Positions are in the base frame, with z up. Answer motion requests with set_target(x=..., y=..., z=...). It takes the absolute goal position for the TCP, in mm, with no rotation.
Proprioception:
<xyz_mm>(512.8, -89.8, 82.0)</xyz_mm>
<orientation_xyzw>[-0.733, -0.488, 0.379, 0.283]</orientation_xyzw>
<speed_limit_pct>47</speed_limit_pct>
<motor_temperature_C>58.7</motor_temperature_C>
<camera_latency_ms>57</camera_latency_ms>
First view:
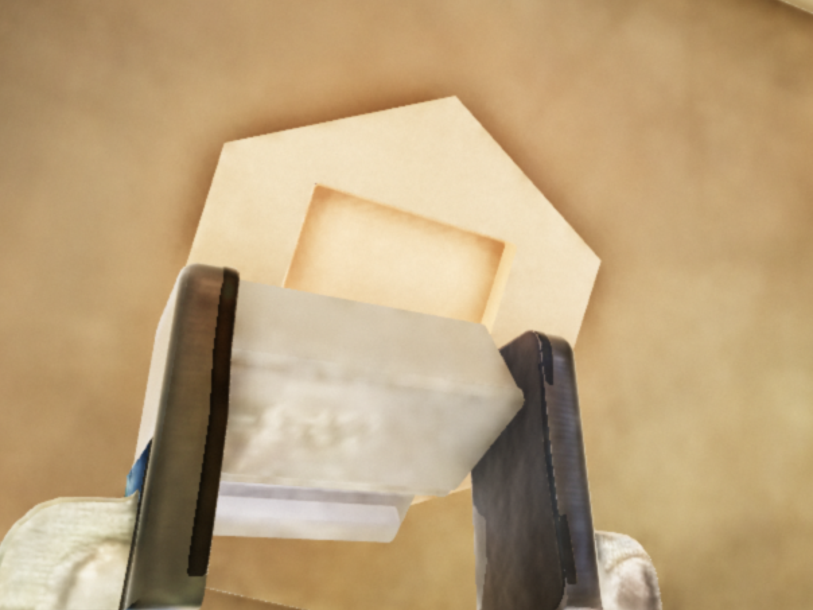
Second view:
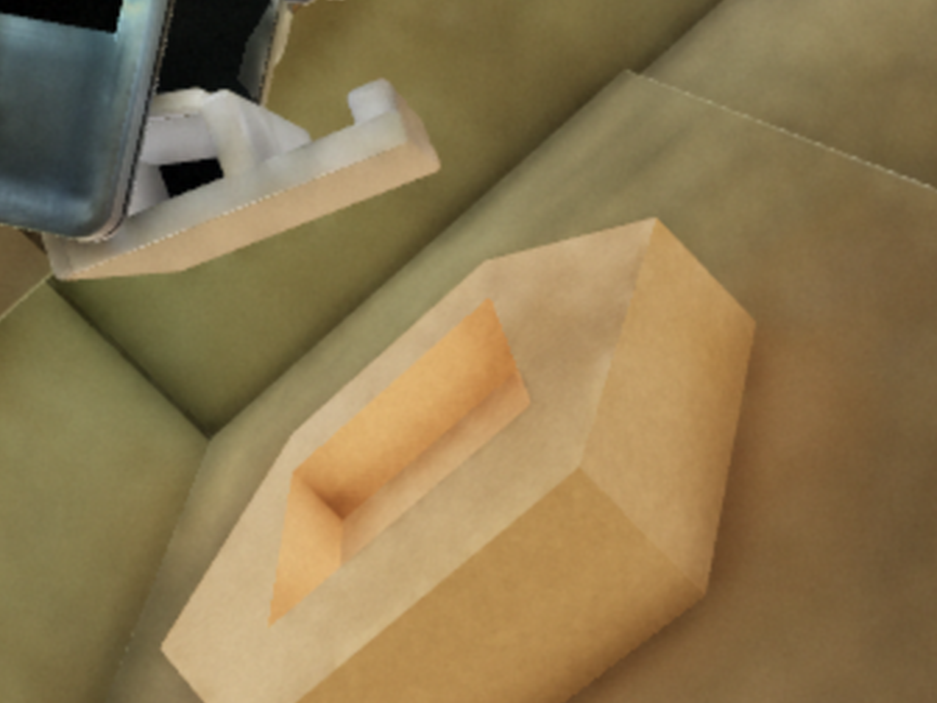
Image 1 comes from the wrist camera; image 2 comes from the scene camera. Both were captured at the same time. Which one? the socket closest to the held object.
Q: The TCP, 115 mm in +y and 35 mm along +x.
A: set_target(x=547.8, y=25.2, z=82.0)
